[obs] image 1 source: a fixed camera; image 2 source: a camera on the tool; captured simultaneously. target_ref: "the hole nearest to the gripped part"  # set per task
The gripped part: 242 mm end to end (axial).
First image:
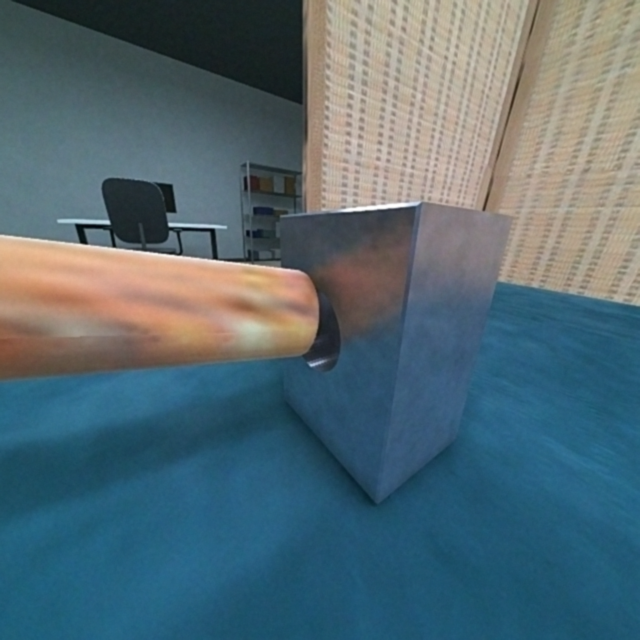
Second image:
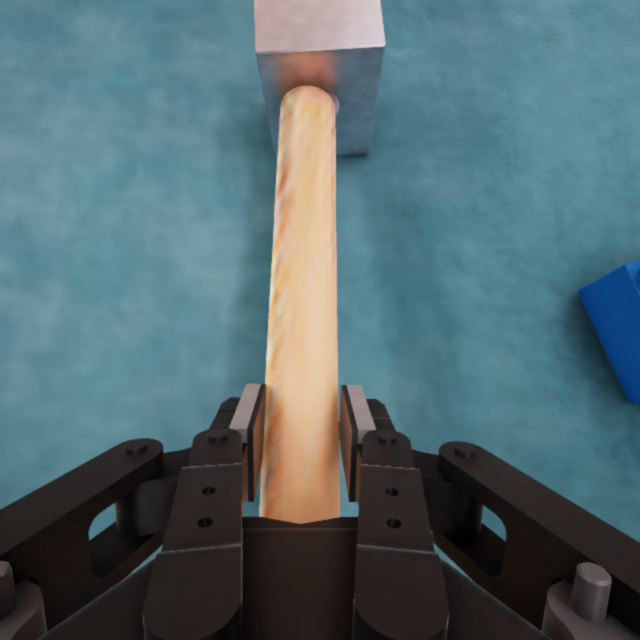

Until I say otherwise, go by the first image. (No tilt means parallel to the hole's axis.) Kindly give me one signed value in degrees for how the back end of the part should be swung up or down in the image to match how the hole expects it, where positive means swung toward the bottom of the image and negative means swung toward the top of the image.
+10°
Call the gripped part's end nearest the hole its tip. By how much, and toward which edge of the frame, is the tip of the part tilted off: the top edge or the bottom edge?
10° toward the bottom edge
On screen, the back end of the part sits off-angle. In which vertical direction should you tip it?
Down
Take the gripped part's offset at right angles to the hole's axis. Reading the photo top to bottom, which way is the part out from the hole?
Toward the top
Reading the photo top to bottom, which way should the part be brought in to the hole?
Toward the bottom
